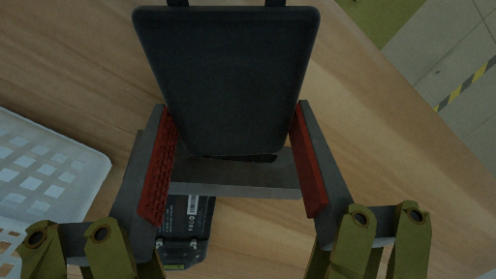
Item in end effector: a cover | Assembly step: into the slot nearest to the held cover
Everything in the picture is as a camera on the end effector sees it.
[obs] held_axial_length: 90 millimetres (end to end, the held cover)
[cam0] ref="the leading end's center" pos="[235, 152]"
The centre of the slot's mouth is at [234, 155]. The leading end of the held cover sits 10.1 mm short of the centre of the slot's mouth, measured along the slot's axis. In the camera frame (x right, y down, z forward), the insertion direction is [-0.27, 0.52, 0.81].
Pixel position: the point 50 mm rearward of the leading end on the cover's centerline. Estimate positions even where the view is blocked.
[232, 95]

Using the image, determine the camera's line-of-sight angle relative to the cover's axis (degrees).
32°

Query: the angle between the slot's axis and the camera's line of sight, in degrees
30°

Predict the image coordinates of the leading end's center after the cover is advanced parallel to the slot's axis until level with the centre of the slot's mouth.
[232, 159]

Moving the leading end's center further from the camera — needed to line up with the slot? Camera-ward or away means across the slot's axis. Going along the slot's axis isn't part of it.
yes

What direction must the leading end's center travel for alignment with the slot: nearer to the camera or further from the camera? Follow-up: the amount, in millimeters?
further, 4 mm

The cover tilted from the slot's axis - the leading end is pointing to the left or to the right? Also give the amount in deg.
right, 15°

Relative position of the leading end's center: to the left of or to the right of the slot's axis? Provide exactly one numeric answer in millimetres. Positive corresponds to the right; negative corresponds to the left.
-1
